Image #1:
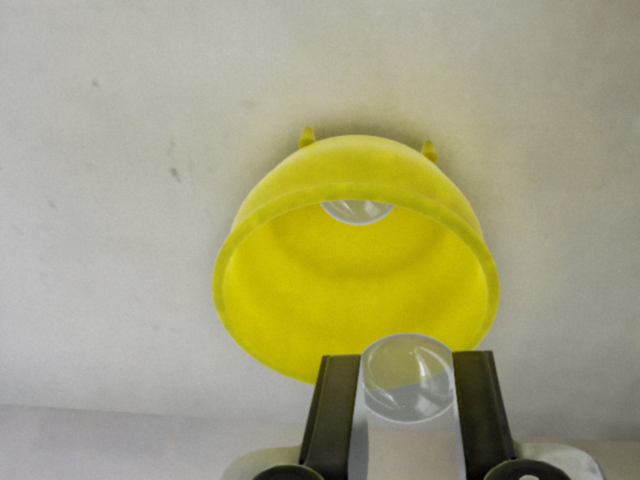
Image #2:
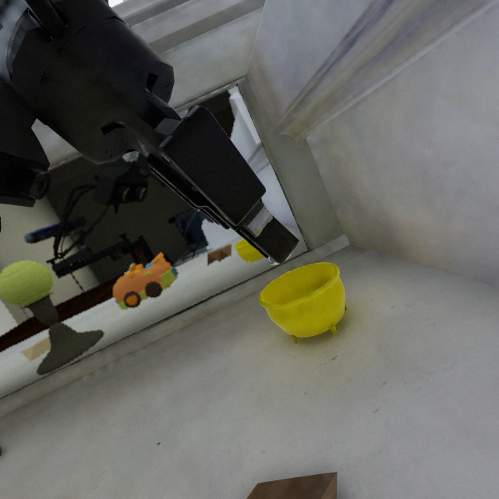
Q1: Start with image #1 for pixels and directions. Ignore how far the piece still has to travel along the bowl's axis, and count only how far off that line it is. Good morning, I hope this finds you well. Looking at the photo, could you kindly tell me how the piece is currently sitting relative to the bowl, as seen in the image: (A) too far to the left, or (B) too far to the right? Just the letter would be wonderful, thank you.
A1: B

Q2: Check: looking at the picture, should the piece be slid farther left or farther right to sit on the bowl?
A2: Farther left

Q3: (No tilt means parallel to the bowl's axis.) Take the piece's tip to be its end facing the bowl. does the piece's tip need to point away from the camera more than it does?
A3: no
